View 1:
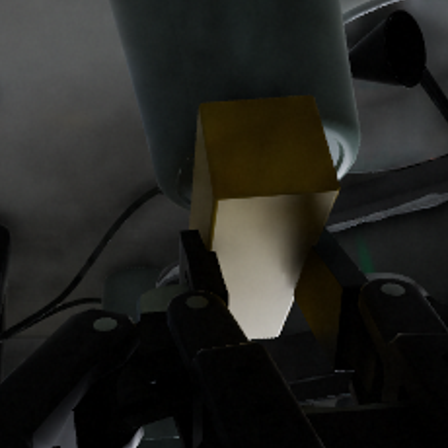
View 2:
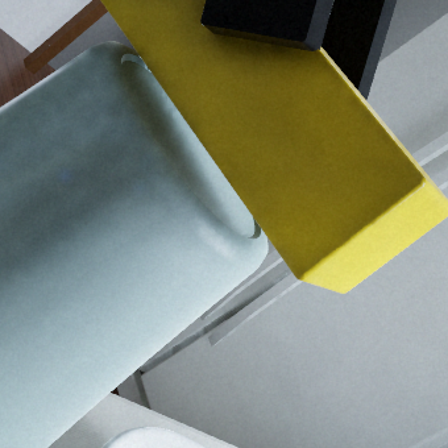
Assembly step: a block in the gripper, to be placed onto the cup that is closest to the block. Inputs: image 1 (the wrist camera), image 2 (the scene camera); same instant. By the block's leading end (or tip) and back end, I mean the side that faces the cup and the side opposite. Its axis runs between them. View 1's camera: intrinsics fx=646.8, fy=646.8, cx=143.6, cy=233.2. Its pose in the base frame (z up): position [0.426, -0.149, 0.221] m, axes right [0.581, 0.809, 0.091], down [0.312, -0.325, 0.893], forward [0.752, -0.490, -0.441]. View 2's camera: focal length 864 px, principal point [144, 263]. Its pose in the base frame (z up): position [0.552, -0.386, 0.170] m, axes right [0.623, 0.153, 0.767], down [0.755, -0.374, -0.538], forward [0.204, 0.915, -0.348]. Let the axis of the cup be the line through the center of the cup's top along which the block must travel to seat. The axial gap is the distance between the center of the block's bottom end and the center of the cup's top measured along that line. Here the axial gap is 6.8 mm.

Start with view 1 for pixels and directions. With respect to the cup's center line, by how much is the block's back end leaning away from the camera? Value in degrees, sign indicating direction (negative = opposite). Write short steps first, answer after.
Leading end at [237, 197]
20 mm back along its center line: [249, 259]
If it were straight, that would be at [249, 262]
The difference has a component of 2.5 px toward the camera
At about 1.44 px/mm, that's 2.5 / 1.44 = 1.7 mm
Its back end leans asin(1.7 / 20) = 5° that way, so its leading end points away from the camera
Answer: -5
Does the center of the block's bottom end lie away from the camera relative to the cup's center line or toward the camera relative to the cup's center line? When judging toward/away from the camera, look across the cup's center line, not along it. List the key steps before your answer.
View 1: leading end at [237, 197], cup at [258, 171]
View 2: leading end at [207, 129], cup at [190, 148]
Let g be the gap along the axis, d the offset away from view 1's camera, and s the offset to the right in view 1
s ≈ -7.0 mm
In view 1 it looks 6.2 mm out along the axis: 0.87 g + 0.5 d + 0.01 s = 6.2
In view 2 it looks -1.0 mm across the axis (down is positive): 0.97 d + 0.25 s = -1.0
Solving: g = 6.8 mm, d = 0.8 mm
Answer: Away
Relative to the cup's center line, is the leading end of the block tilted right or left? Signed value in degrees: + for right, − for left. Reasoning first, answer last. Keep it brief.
Leading end at [237, 197]
20 mm back along its center line: [249, 259]
If it were straight, that would be at [249, 262]
The difference has a component of 0.8 px right
At about 3.78 px/mm, that's 0.8 / 3.78 = 0.2 mm
Its back end leans asin(0.2 / 20) = 1° that way, so its leading end points left
Answer: -1
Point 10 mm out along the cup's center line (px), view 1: [264, 201]
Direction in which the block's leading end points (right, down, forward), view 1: [-0.08, -0.85, 0.52]
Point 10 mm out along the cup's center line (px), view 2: [228, 120]
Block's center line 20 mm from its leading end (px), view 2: [284, 61]
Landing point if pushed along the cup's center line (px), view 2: [181, 149]
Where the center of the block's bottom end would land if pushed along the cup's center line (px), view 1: [234, 177]
